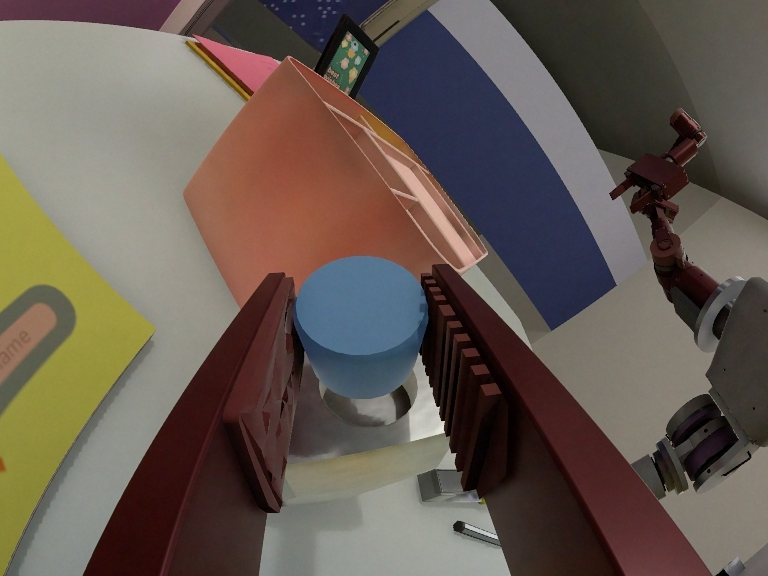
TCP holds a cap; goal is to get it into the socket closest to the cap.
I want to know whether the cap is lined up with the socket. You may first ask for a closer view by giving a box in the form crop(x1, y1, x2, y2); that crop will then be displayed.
crop(270, 250, 540, 520)
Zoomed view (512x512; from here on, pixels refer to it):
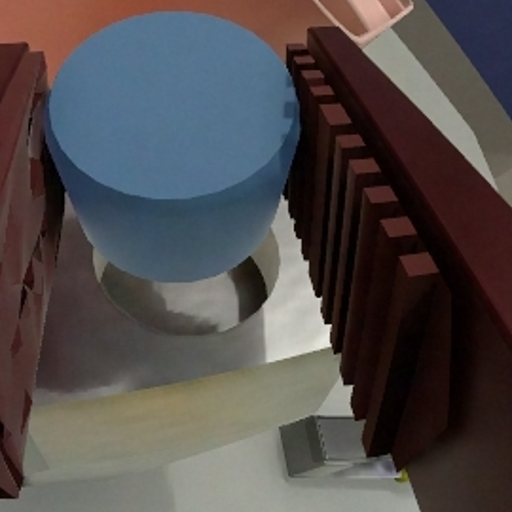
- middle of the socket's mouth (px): (187, 252)
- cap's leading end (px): (176, 199)
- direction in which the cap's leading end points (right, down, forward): [-0.02, 0.68, 0.73]
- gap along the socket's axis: 14.7 mm
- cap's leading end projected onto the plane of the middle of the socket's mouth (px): (173, 259)

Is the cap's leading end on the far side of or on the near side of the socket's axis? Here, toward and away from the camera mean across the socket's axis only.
near side

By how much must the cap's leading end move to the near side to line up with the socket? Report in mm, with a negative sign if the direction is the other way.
-1.5

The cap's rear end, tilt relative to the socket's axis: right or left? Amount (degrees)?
left, 3°

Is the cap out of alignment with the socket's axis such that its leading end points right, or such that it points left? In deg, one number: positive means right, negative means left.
3

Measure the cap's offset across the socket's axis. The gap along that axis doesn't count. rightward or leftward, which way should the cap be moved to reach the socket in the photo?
rightward

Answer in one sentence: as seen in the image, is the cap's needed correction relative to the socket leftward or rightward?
Its needed correction is rightward.

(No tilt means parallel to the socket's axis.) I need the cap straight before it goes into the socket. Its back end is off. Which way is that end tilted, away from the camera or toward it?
Toward the camera.

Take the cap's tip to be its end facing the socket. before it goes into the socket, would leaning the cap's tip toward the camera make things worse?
no
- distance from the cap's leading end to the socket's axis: 2.5 mm
